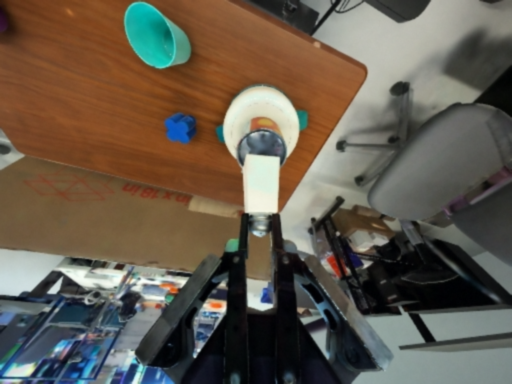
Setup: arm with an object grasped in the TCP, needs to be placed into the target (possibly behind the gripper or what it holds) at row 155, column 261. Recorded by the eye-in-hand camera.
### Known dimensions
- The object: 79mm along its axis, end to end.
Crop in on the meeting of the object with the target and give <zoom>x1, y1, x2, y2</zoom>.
<zoom>160, 70, 350, 260</zoom>
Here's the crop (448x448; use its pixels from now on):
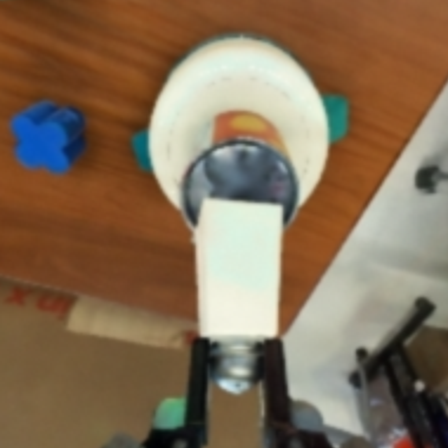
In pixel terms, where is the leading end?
(236, 218)
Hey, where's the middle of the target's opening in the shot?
(239, 200)
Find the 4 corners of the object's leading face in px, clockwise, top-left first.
(203, 196), (283, 203), (262, 236), (195, 231)
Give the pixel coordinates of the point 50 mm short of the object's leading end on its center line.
(236, 322)
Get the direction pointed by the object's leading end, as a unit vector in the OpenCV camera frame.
[0.00, -0.96, 0.27]
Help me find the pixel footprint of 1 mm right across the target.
1.9
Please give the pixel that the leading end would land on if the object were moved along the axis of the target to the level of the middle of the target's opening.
(235, 196)
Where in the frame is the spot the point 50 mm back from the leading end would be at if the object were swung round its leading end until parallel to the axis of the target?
(238, 285)
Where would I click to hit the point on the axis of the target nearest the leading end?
(240, 223)
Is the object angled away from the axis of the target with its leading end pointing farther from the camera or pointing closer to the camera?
closer
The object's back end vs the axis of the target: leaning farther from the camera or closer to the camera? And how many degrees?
farther, 35 deg
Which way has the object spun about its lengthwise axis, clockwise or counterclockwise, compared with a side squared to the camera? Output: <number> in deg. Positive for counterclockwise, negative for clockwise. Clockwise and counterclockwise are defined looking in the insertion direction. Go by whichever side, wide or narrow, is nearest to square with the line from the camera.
-12
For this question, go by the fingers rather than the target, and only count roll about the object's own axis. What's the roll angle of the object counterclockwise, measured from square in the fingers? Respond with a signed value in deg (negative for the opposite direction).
-10
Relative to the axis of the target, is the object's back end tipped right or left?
left
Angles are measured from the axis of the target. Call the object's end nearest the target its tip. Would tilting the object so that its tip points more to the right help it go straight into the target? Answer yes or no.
no
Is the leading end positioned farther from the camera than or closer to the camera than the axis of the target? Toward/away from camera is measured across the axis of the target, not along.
closer
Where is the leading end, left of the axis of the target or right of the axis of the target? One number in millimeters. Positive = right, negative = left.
-2.0
